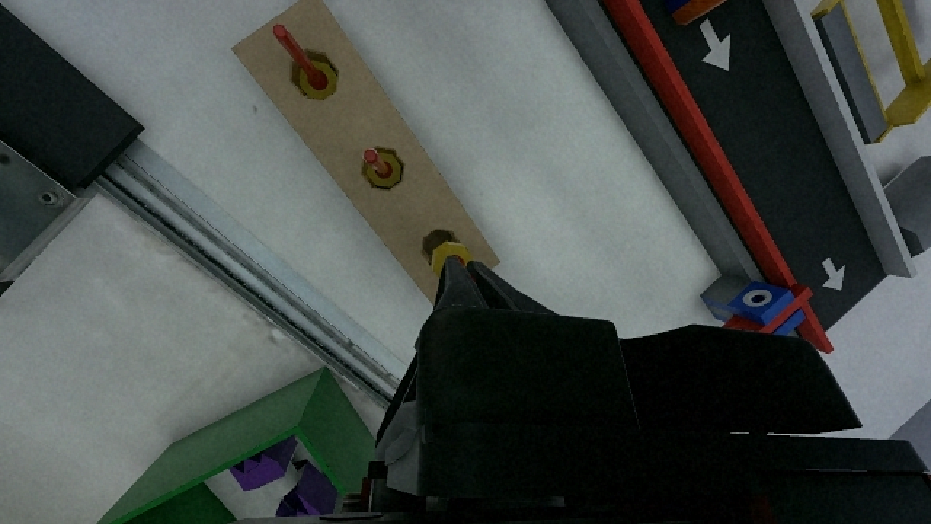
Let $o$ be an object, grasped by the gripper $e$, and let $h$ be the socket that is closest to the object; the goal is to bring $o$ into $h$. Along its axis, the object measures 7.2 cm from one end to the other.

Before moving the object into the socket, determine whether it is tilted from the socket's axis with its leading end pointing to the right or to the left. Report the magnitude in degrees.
Can't tell exactly from this view: somewhere between 24° left and 50° right. I'd look again from closer, or from another side.

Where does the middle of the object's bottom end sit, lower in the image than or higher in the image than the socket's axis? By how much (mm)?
1 mm lower

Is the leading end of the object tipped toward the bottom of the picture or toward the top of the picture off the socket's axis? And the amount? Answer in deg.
Can't tell exactly from this view: probably between 16° up and 58° down. A closer look or another angle would help.
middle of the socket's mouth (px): [441, 248]
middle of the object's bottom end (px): [446, 255]
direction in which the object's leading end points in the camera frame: [-0.20, -0.20, 0.96]
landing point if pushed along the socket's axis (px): [443, 250]
